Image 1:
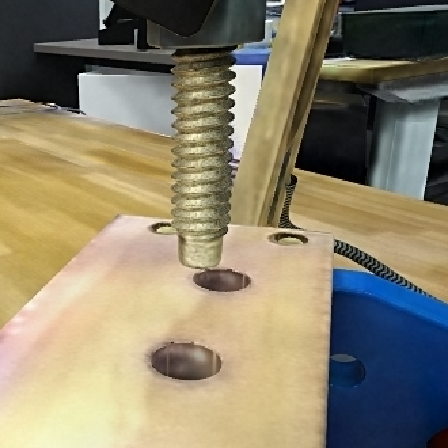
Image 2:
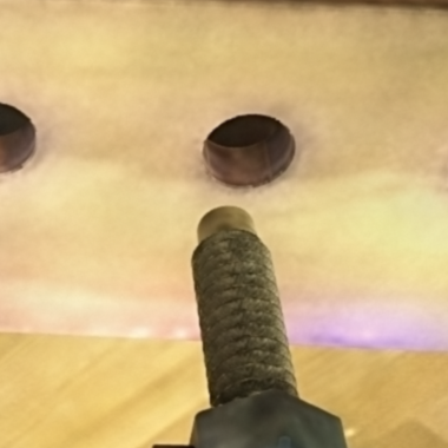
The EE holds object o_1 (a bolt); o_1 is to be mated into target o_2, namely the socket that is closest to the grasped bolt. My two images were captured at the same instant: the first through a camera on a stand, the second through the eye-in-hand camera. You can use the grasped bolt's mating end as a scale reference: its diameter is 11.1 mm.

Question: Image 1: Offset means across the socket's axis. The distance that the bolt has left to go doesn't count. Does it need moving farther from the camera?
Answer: No.
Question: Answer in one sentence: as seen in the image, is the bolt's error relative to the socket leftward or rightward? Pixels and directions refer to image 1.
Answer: Its error is rightward.
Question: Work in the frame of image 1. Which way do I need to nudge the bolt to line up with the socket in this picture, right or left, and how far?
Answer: Left, 2.1 mm
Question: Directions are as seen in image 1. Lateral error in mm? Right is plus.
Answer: 2.1 mm
